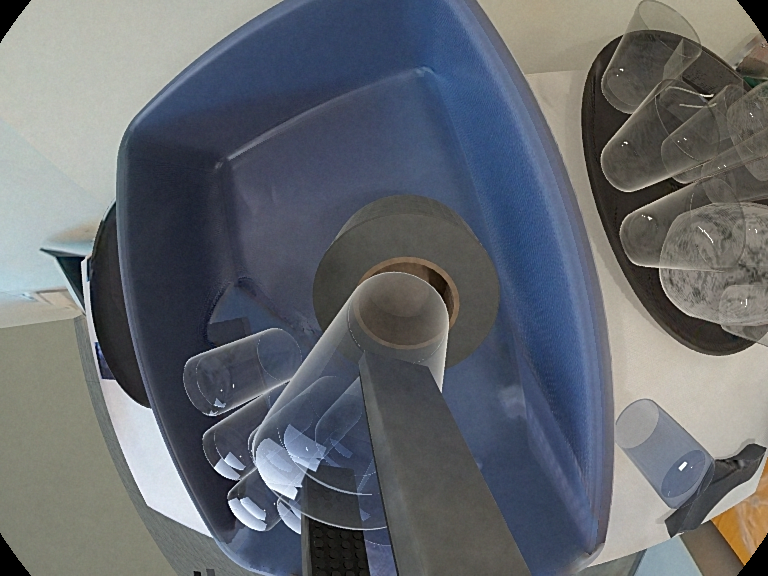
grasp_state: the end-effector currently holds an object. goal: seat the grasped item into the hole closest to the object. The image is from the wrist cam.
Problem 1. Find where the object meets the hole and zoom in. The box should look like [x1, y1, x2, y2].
[210, 146, 640, 576]
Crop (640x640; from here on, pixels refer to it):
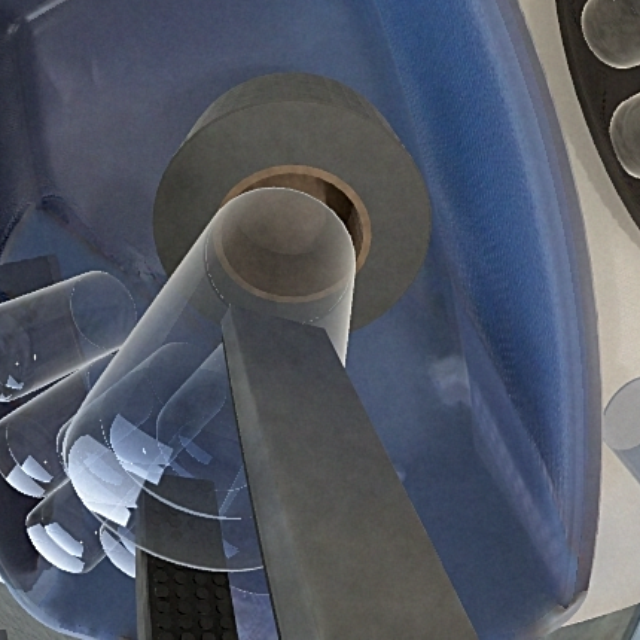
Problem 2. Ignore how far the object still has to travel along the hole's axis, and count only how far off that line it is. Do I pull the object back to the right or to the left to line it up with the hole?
right
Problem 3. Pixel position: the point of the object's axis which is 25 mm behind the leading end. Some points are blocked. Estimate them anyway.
(267, 289)
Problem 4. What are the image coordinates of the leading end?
(277, 261)
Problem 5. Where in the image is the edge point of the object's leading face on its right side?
(354, 266)
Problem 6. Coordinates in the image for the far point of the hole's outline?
(290, 296)
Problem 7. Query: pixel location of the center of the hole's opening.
(292, 239)
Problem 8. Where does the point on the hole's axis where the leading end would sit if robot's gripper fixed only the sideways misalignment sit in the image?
(292, 265)
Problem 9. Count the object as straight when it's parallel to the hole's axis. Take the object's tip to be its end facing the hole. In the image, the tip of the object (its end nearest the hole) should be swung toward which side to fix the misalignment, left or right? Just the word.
left
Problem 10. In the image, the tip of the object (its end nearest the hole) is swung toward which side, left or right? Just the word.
right
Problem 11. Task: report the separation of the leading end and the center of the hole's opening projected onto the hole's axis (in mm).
21.3
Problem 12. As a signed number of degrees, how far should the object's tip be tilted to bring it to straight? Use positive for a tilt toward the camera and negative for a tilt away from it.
+9°
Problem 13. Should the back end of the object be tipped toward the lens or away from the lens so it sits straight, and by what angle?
Away from the lens, 9°
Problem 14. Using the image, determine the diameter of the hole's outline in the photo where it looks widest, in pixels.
142
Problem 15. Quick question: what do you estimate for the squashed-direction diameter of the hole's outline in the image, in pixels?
123
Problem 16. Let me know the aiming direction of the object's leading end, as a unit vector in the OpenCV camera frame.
[0.19, -0.30, 0.93]
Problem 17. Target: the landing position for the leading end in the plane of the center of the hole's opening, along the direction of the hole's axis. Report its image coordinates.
(279, 235)
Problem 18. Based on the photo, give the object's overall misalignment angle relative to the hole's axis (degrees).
11
